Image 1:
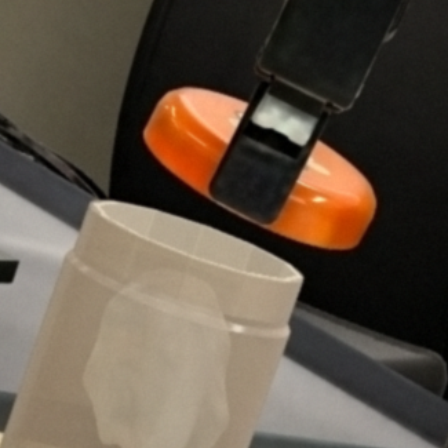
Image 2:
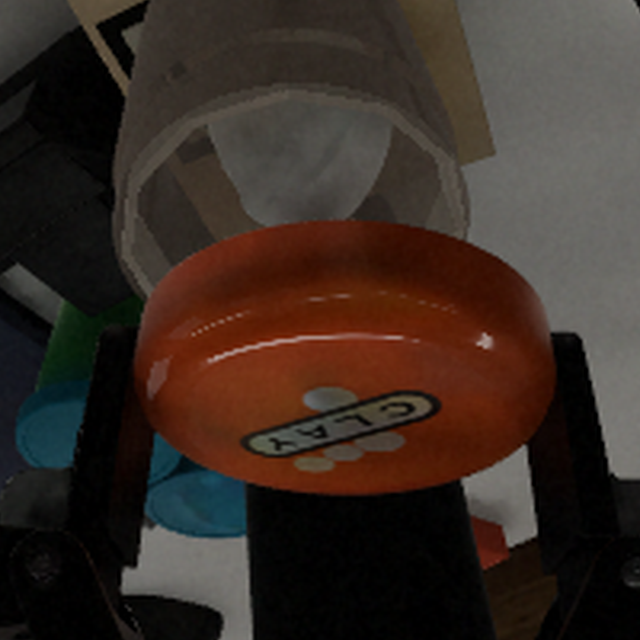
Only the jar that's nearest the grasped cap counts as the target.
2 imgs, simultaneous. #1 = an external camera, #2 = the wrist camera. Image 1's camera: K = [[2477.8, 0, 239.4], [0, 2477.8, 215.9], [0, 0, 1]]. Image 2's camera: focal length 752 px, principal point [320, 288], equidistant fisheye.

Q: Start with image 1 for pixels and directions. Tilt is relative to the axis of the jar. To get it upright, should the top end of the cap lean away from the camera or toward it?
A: away
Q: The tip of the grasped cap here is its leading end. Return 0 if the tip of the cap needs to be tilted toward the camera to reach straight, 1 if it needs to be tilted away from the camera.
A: 0
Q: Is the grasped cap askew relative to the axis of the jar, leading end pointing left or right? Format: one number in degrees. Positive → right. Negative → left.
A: -8
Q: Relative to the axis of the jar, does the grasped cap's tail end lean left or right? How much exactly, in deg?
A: Right, 8°
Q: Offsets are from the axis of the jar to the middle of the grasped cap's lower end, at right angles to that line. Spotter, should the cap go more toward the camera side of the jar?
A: Yes
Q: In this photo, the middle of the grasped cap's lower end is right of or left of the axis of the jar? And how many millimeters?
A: Right, 9.6 mm
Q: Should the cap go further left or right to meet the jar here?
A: left
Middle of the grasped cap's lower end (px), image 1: [251, 186]
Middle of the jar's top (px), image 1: [198, 240]
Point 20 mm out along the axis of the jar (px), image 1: [220, 176]
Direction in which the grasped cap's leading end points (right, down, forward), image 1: [-0.45, 0.85, 0.26]
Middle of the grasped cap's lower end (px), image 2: [344, 351]
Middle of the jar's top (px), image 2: [295, 241]
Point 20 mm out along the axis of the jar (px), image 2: [304, 321]
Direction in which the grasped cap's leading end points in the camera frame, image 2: [0.03, -0.81, 0.59]
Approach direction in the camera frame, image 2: [-0.10, -0.71, 0.69]
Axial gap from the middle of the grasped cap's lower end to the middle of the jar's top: 19.3 mm
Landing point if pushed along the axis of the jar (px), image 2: [332, 275]
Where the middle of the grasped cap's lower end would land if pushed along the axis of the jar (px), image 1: [230, 247]
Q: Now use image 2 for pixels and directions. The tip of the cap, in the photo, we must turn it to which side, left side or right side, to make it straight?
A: left
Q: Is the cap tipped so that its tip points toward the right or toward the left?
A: Its tip points toward the right.
